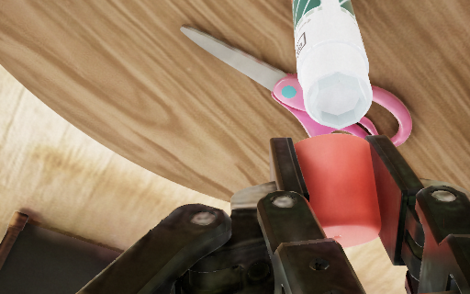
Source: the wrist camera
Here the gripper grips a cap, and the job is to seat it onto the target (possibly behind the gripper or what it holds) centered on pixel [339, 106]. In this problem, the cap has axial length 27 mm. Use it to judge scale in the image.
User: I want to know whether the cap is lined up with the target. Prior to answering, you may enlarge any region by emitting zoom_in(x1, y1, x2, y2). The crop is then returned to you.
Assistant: zoom_in(180, 60, 410, 290)
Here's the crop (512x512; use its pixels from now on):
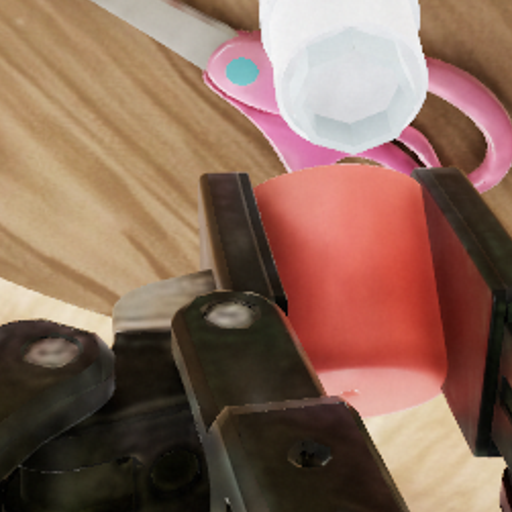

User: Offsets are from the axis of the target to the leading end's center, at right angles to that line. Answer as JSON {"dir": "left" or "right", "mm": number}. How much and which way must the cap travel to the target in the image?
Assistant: {"dir": "right", "mm": 6.0}

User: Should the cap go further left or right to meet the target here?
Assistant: right

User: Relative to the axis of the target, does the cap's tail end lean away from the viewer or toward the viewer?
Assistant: away

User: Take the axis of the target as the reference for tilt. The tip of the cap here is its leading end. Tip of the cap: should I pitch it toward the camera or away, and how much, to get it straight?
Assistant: Away, 26°

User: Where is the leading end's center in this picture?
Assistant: (327, 208)

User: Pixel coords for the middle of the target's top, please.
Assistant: (354, 104)

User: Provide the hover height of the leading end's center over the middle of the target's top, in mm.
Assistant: 25.1 mm

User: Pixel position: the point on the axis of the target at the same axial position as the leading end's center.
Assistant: (372, 205)

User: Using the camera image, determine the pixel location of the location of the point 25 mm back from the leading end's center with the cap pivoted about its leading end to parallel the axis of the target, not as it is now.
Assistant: (344, 335)

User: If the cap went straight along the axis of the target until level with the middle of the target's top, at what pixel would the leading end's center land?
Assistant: (314, 107)

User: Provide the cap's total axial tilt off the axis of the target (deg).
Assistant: 26 degrees
